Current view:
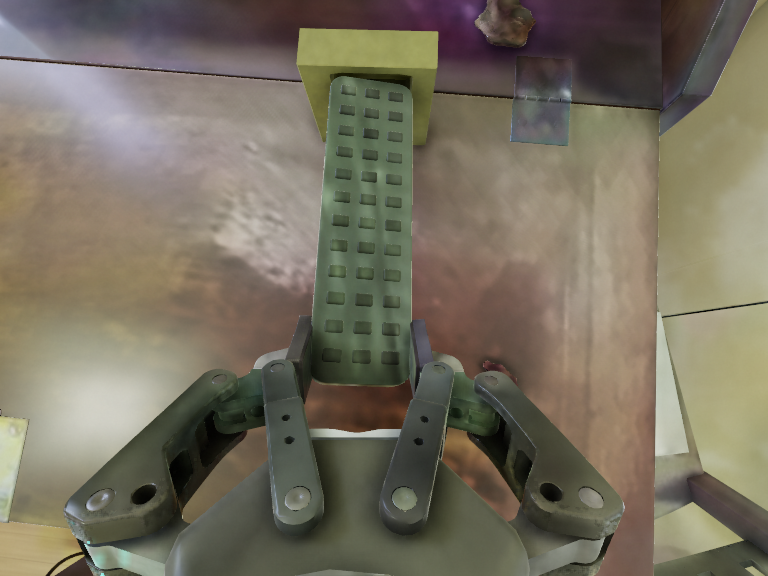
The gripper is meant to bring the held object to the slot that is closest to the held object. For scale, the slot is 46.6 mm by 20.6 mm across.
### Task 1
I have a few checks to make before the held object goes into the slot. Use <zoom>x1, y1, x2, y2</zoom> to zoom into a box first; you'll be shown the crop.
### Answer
<zoom>200, 0, 630, 430</zoom>
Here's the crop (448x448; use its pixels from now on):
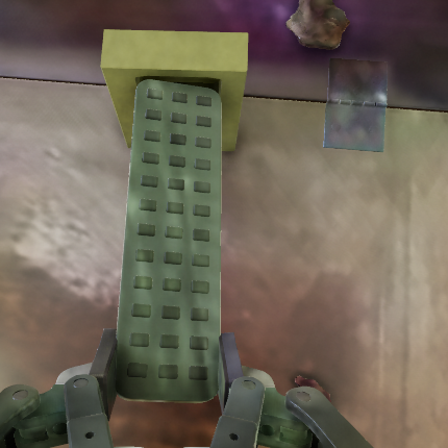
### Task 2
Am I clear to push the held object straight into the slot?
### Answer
Not yet. Tilt the held object's rear end 8° farther from the camera, pivoting on its leading end. Twist it 10° counterclockwise, as seen from its rear end. Then guide it straight in.
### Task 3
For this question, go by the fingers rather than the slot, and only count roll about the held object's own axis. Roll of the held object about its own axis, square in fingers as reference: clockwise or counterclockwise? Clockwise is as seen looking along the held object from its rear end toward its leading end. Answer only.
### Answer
clockwise
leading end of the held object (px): (178,95)
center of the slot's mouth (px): (179,89)
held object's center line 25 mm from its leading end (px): (176,132)
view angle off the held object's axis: 47°
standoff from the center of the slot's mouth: 3.1 mm
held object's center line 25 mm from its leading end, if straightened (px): (175,136)
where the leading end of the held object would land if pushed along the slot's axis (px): (178,89)
